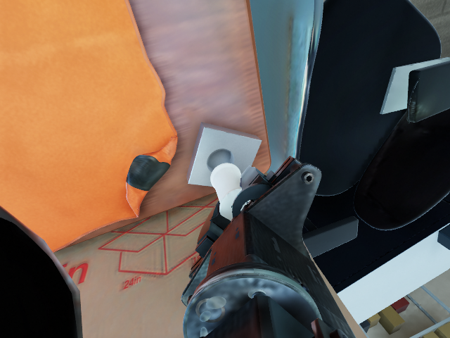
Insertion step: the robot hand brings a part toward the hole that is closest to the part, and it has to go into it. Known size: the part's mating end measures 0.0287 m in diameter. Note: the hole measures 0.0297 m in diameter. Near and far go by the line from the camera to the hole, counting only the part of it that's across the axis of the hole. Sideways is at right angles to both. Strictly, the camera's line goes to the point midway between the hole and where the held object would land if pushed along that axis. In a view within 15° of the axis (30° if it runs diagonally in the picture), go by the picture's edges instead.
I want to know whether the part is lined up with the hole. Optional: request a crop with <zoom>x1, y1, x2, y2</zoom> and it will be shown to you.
<zoom>170, 120, 270, 220</zoom>
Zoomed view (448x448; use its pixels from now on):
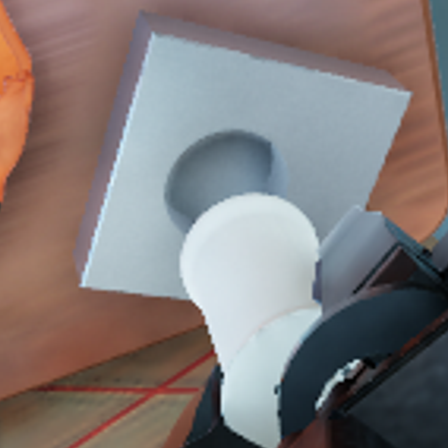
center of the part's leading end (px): [248, 256]
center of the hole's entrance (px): [227, 189]
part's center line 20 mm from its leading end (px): [271, 303]
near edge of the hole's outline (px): [200, 139]
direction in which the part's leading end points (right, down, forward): [-0.21, -0.40, 0.89]
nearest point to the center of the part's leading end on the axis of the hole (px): [261, 249]
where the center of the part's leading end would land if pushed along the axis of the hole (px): [216, 195]
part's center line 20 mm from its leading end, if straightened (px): [278, 312]
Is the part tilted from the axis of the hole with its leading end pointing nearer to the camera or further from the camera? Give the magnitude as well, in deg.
7° further
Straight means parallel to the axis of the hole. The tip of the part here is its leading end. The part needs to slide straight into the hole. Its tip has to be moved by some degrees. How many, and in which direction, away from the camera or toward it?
7 degrees, toward the camera.
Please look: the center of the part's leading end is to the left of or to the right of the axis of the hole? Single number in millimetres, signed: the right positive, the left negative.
-3.1
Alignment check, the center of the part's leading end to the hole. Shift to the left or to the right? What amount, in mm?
3.1 mm right
